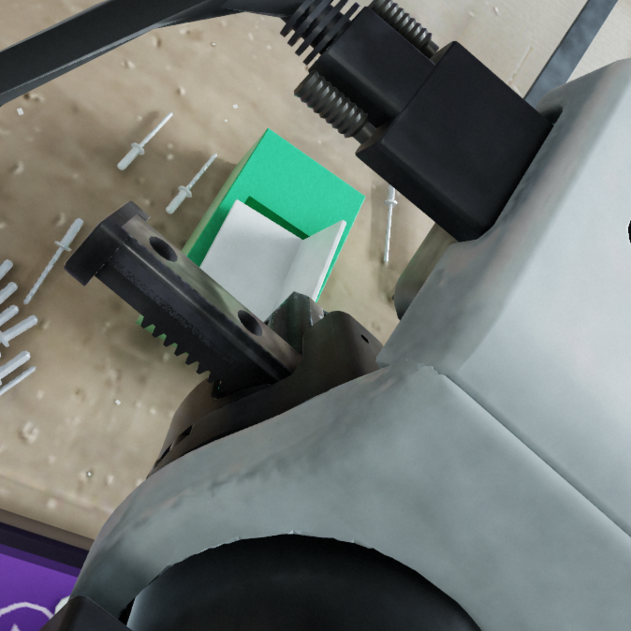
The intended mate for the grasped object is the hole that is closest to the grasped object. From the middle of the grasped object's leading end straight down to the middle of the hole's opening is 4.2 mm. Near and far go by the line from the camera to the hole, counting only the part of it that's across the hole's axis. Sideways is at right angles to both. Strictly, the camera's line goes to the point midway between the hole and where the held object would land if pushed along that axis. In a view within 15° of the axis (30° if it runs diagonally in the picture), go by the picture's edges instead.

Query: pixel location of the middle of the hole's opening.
(260, 260)
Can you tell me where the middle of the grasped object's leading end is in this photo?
(248, 266)
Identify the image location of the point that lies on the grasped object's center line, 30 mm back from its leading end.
(280, 250)
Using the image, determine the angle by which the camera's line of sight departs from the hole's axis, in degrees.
23.7 degrees
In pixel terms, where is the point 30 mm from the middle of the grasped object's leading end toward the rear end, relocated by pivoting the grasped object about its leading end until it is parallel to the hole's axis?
(278, 249)
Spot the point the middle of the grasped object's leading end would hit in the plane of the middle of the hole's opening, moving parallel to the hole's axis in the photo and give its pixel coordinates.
(245, 268)
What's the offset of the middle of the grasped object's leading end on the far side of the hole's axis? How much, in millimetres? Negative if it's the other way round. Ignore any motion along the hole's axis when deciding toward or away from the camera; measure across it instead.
-7.2
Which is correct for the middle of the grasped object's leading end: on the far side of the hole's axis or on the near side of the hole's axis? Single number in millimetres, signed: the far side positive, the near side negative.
-7.2
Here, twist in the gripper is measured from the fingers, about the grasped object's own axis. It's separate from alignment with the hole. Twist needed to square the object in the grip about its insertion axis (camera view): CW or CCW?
CW
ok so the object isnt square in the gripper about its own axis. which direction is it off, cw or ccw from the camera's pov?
ccw
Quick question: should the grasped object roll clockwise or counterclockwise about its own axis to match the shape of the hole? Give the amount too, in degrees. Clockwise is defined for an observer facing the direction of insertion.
Clockwise, 3.2 degrees
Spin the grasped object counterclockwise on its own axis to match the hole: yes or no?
No
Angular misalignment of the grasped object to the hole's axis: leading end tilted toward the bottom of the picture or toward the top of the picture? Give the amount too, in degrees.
Up, 1.3 degrees
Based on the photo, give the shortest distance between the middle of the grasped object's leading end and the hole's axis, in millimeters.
7.2 mm
